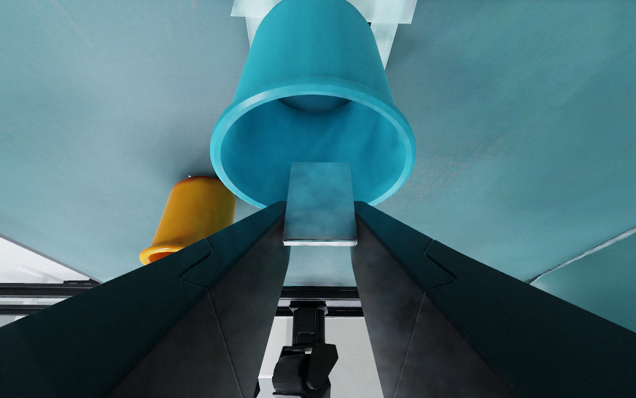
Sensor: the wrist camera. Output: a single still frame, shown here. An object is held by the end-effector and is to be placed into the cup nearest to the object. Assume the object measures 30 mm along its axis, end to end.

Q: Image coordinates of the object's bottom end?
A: x=320, y=191

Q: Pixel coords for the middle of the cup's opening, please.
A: x=313, y=172

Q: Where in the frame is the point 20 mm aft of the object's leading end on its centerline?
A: x=320, y=238

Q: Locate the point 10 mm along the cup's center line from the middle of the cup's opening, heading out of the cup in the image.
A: x=313, y=196

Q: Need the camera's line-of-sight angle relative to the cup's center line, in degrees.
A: 52

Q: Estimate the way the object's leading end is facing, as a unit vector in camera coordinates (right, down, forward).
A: [0.01, -0.73, 0.68]

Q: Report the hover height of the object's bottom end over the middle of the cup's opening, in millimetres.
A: 3.9

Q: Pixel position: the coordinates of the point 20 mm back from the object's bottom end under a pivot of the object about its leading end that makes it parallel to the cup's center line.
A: x=320, y=243

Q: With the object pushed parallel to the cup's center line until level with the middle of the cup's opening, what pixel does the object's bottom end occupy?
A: x=320, y=182

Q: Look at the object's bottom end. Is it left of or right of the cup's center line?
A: right

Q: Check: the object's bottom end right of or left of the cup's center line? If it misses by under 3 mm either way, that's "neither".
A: neither

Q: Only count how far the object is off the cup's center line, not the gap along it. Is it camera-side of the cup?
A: No.

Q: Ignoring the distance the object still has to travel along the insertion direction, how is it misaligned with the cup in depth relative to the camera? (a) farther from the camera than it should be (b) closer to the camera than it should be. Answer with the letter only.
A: a

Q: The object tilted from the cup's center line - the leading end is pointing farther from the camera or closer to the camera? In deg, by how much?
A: 11 degrees farther

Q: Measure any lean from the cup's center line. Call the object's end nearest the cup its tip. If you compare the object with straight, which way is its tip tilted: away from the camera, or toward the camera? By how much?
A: Away from the camera, 11 degrees
